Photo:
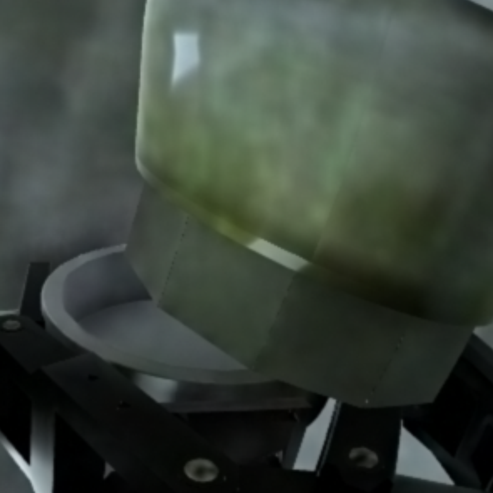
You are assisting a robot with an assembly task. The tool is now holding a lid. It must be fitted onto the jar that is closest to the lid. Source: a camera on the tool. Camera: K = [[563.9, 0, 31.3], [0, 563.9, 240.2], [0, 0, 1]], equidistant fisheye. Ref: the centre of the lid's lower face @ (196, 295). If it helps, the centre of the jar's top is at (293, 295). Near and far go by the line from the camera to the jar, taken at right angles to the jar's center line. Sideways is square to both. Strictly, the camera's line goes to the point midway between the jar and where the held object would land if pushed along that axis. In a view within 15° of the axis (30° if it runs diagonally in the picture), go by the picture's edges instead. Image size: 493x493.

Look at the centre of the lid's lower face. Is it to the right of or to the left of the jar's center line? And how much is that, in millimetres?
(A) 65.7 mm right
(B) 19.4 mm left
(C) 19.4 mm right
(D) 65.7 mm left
B

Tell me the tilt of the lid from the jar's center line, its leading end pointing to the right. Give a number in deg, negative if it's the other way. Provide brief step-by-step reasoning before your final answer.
Leading end at (196, 295)
10 mm back along its center line: (191, 332)
If it were straight, that would be at (182, 329)
The difference has a component of 8.5 px to the right
At about 3.97 px/mm, that's 8.5 / 3.97 = 2.1 mm
Its tail end leans asin(2.1 / 10) = 12° that way, so its leading end points to the left
Answer: -12

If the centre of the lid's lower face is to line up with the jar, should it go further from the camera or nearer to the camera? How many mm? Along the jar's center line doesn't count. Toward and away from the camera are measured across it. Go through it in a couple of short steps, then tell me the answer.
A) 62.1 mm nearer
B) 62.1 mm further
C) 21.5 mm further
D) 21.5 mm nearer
Leading end at (196, 295), jar at (293, 295)
Gap along the axis ≈ 17.7 mm
Pushed straight on, it lands at (221, 229)
Its miss has a component of 33.4 px further from the camera
Scale that way ≈ 1.55 px/mm
Offset = 33.4 / 1.55 = 21.5 mm
Answer: D

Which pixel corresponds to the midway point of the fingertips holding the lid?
(169, 283)

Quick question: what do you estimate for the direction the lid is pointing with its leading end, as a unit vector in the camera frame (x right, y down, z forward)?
[0.01, -0.94, -0.34]

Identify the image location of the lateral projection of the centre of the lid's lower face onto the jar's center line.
(257, 370)
